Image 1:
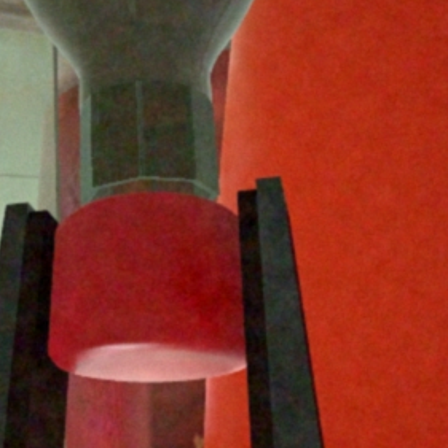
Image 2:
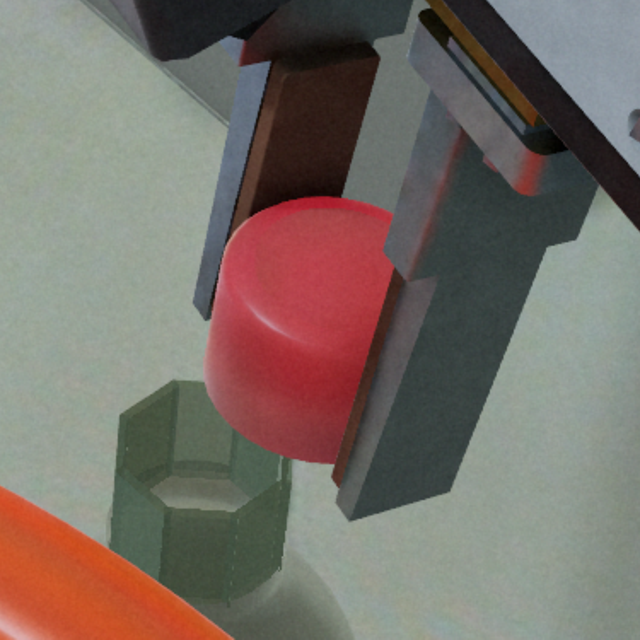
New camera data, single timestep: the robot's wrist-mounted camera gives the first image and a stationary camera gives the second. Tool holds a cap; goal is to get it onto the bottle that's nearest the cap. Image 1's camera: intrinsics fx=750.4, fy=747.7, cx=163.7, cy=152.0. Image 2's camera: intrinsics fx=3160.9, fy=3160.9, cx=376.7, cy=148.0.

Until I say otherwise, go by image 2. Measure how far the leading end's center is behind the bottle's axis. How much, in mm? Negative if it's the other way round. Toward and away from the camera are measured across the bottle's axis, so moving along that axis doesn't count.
4.9

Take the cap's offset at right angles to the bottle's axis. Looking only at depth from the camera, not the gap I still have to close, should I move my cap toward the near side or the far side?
Toward the near side.

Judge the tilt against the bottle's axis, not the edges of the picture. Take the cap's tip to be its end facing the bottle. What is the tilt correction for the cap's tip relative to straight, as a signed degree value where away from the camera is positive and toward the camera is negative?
+4°

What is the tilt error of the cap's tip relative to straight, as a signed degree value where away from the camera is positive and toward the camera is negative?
-4°
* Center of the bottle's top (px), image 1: x=150, y=199
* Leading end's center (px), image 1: x=152, y=225
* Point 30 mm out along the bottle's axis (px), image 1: x=157, y=365
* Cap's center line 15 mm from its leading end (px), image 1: x=153, y=315
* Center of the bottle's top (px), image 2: x=204, y=448
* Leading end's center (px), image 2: x=315, y=388
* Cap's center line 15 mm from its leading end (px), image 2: x=332, y=311
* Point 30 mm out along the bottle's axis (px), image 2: x=219, y=302
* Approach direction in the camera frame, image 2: [-0.10, 0.71, 0.70]
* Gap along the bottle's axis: 9.4 mm
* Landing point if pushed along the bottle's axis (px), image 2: x=309, y=432
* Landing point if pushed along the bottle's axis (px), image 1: x=150, y=171

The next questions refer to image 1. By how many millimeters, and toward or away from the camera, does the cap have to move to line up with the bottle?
14.9 mm away from the camera.

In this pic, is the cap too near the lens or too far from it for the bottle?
Too near
